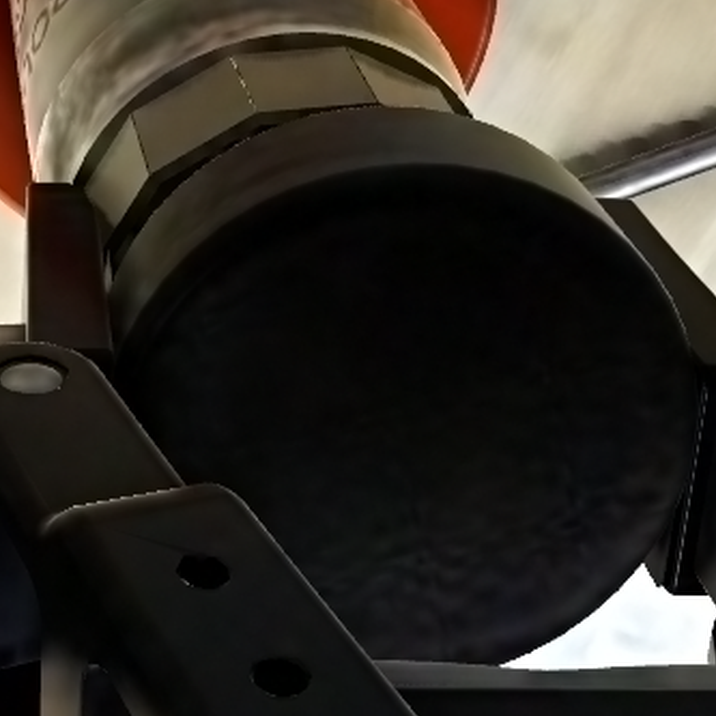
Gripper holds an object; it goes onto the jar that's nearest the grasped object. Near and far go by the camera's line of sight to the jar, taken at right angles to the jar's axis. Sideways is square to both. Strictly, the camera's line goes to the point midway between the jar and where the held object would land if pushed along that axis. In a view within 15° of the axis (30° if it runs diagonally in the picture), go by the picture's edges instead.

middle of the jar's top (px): [308, 295]
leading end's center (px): [366, 356]
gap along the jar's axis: 1.06 cm
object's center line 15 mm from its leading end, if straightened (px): [417, 472]
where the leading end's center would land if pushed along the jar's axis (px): [335, 286]
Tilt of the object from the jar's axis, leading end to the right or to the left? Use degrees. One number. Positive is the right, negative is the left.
1.0
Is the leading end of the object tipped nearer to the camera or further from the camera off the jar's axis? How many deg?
further, 11.0 degrees
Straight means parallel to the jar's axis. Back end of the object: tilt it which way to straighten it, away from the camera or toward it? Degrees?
Away from the camera, 11.0°
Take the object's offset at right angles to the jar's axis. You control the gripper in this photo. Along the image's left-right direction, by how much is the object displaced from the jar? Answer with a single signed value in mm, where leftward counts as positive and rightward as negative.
-2.7 mm
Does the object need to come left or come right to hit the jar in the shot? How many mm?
Left, 2.7 mm
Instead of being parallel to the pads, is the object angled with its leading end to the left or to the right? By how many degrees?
0.0 degrees
